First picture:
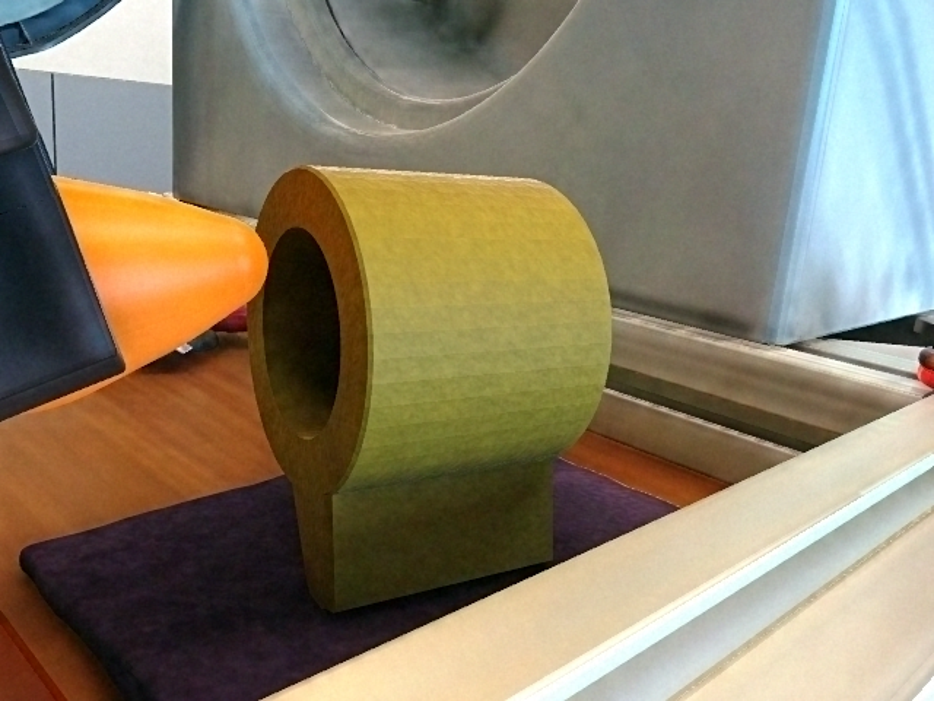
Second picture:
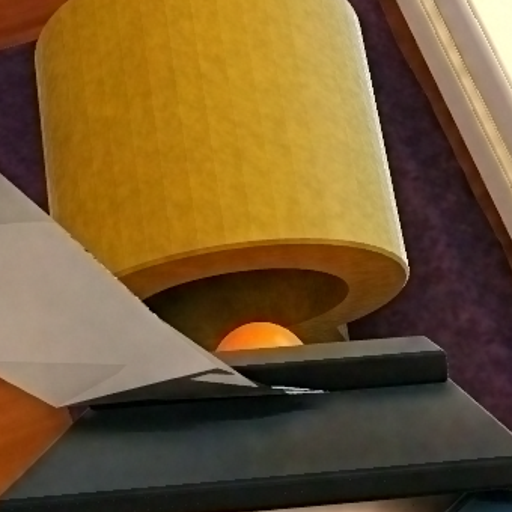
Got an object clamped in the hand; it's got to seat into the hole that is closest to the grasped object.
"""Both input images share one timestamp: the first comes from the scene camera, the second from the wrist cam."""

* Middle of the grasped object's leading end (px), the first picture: (265, 255)
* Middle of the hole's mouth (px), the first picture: (297, 333)
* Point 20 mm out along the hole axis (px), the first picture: (176, 340)
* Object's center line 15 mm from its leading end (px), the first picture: (168, 271)
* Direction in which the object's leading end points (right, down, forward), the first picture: [0.86, -0.21, 0.46]
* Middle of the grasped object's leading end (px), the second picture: (254, 322)
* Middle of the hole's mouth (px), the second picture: (240, 307)
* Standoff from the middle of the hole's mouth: 6.8 mm
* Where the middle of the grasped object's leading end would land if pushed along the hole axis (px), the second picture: (248, 279)
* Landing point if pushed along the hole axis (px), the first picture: (305, 255)
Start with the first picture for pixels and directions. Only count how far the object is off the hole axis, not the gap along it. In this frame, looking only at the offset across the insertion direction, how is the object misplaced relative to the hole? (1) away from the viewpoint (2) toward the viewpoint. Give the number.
2
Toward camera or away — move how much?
5.2 mm away from the camera.
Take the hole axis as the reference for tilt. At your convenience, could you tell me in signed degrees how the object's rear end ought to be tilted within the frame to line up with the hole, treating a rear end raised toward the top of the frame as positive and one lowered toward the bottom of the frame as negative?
+9°
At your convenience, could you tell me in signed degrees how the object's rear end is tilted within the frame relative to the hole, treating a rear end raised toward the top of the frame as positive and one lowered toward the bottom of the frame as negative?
-9°
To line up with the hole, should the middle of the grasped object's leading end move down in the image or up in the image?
Down
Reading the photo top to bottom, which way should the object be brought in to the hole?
Toward the bottom
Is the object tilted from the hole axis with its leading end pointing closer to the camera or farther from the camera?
Closer
